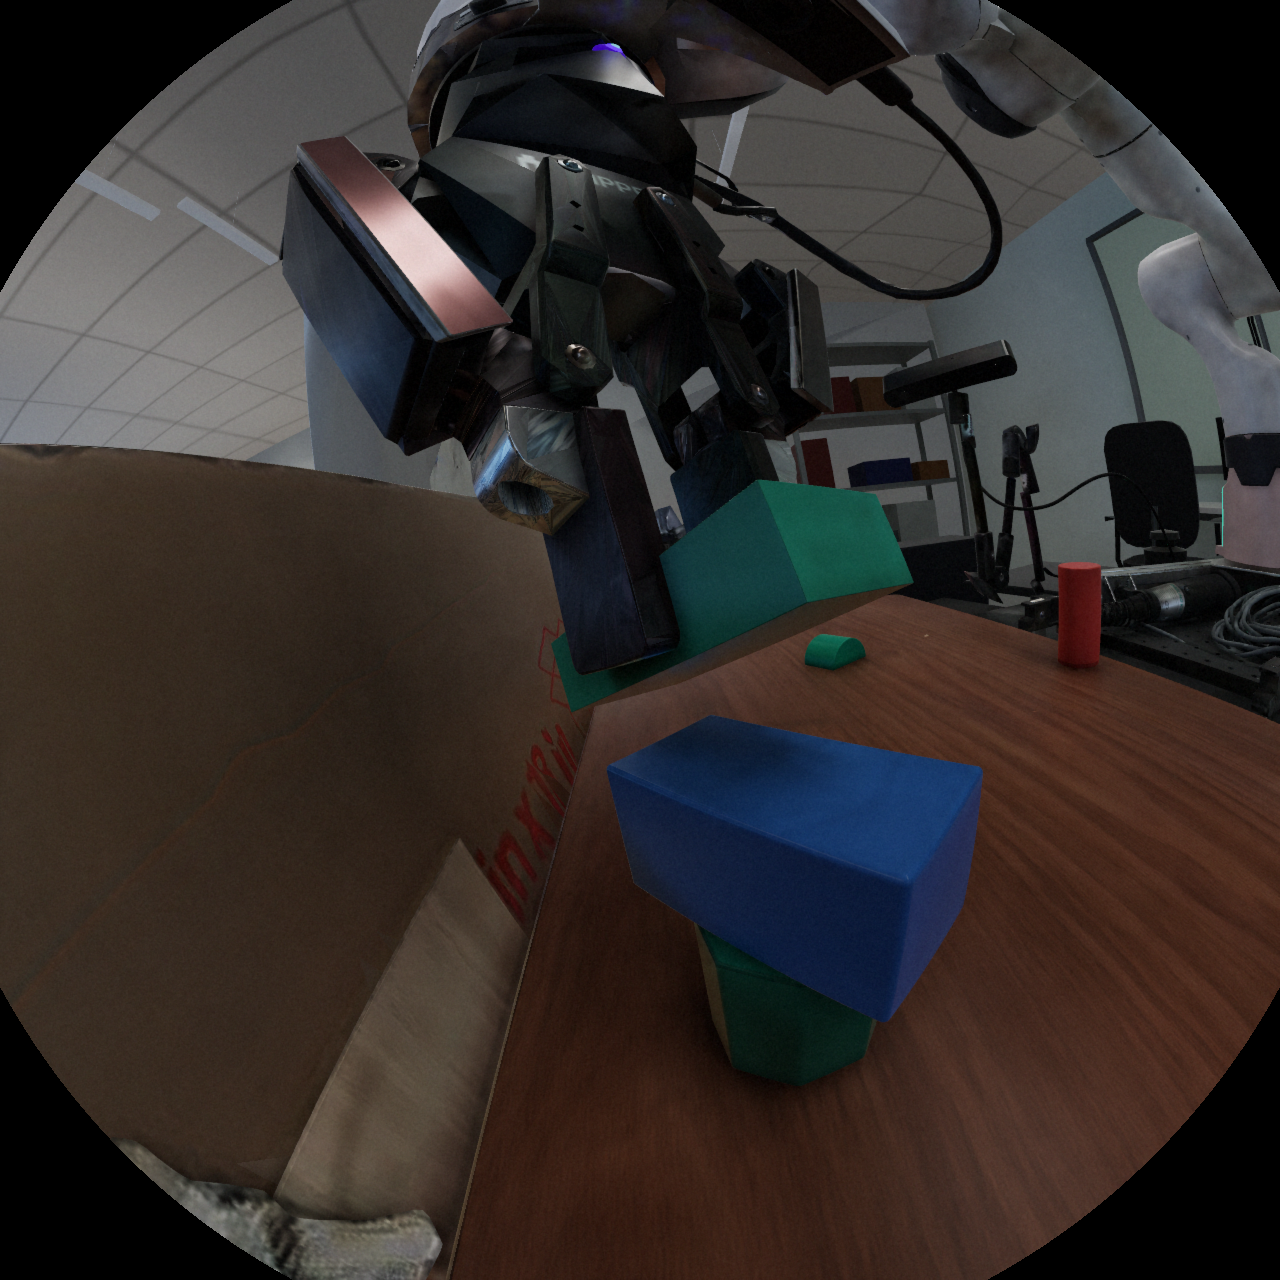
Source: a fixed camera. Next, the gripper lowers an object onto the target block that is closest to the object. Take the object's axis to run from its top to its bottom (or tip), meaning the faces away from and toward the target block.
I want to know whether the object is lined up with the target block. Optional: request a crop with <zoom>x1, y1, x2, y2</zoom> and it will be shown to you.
<zoom>380, 420, 1020, 1060</zoom>
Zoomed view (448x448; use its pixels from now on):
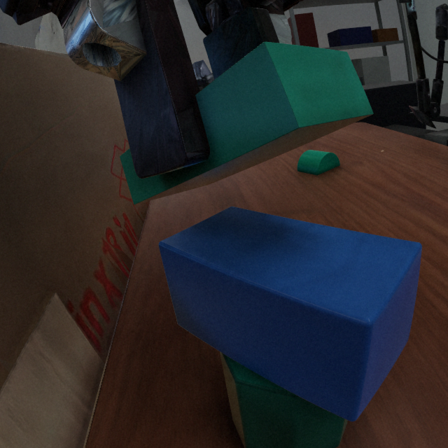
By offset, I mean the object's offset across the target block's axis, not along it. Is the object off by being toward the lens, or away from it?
Away from the lens, 7.5 mm.
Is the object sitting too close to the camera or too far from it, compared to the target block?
Too far
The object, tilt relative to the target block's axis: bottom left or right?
right
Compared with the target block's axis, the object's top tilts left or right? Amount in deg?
left, 11°
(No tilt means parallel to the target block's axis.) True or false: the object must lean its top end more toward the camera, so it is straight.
True
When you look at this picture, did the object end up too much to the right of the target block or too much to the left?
left
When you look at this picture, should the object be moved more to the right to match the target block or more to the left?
right
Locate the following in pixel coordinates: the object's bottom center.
(237, 167)
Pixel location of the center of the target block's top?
(279, 245)
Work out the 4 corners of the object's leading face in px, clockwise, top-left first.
(133, 204), (299, 127), (373, 113), (209, 184)
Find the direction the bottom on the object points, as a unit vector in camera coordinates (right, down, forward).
[0.30, 0.94, -0.16]
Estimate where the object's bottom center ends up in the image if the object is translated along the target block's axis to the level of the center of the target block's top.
(247, 235)
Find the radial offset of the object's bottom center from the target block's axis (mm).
10.6 mm
